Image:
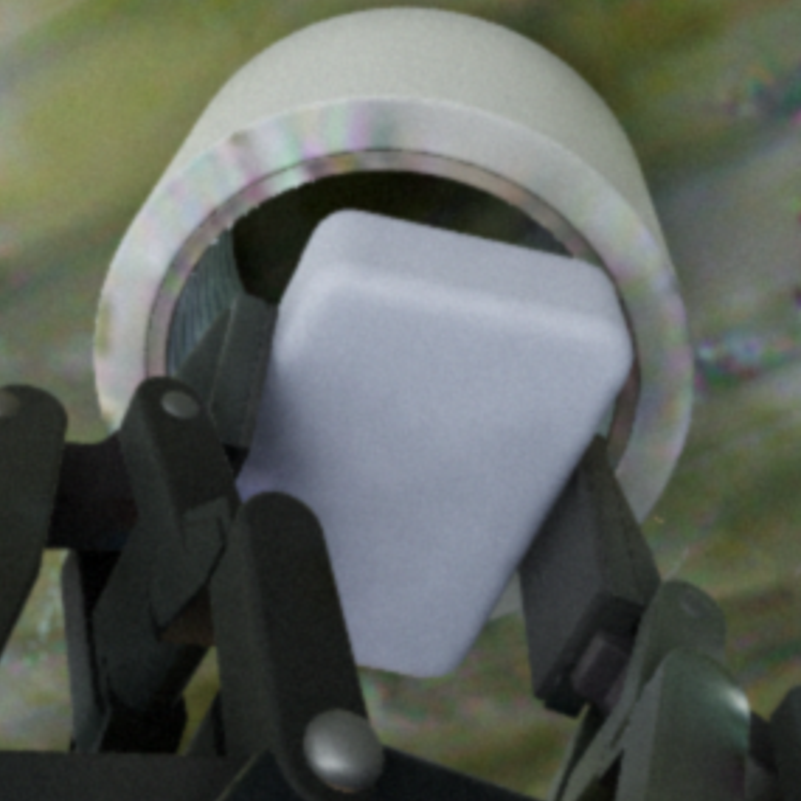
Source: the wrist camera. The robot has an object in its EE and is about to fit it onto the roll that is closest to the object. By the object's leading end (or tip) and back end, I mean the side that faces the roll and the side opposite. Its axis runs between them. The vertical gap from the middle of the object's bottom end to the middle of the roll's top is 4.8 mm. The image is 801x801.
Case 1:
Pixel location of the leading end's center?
(392, 401)
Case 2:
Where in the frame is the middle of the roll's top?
(390, 382)
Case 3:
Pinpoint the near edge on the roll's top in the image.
(426, 97)
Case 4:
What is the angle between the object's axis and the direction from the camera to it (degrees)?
32.7
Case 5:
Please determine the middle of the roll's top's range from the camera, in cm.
21.2 cm
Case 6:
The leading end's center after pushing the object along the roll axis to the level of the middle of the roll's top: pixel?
(394, 385)
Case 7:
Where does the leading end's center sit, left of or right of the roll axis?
right
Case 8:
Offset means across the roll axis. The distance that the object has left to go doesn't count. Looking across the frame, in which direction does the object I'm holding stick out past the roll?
To the right.
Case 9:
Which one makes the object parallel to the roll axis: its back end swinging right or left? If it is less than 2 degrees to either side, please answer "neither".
left
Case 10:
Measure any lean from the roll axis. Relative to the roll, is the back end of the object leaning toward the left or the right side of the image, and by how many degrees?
Toward the right side, 3.2 degrees
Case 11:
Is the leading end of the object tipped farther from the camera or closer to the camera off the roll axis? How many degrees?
0.1 degrees closer
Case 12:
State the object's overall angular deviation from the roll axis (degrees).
3.2
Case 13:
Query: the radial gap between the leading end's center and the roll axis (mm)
1
